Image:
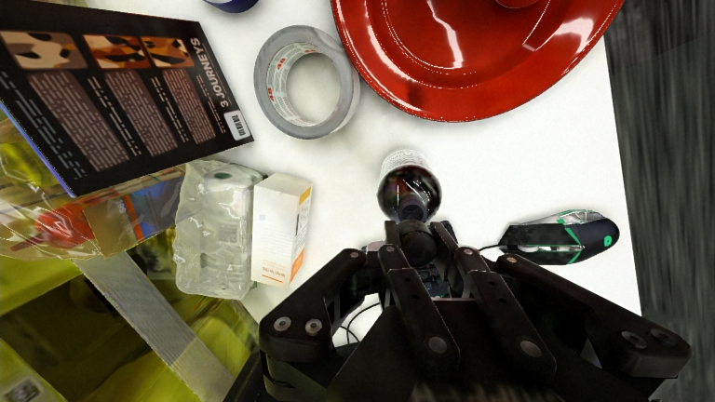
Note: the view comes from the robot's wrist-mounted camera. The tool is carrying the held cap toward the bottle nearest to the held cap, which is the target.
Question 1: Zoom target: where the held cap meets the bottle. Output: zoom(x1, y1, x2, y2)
zoom(360, 170, 460, 270)
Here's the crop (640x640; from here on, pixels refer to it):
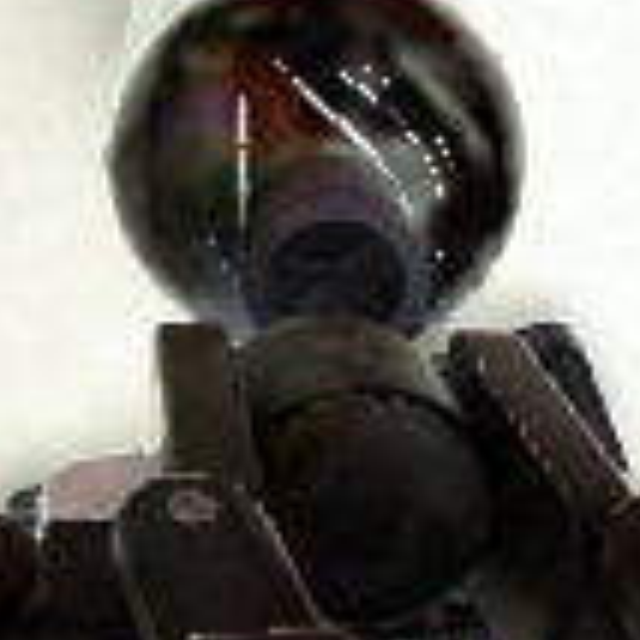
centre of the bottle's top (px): (334, 283)
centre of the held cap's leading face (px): (321, 426)
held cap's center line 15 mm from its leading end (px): (348, 489)
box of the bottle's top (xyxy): [240, 197, 430, 364]
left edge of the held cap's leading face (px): (198, 447)
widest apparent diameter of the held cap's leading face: 251 px
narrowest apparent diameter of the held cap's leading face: 222 px
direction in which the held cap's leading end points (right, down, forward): [0.03, -0.27, 0.96]
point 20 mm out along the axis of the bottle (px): (348, 363)
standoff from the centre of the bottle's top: 21 mm
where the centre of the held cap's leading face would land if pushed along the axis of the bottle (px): (309, 339)
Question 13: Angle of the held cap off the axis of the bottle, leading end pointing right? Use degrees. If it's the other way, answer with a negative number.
-7
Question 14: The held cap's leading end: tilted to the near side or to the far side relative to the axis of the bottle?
far side
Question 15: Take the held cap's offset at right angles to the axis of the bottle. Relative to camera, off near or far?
Far
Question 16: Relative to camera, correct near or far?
Near
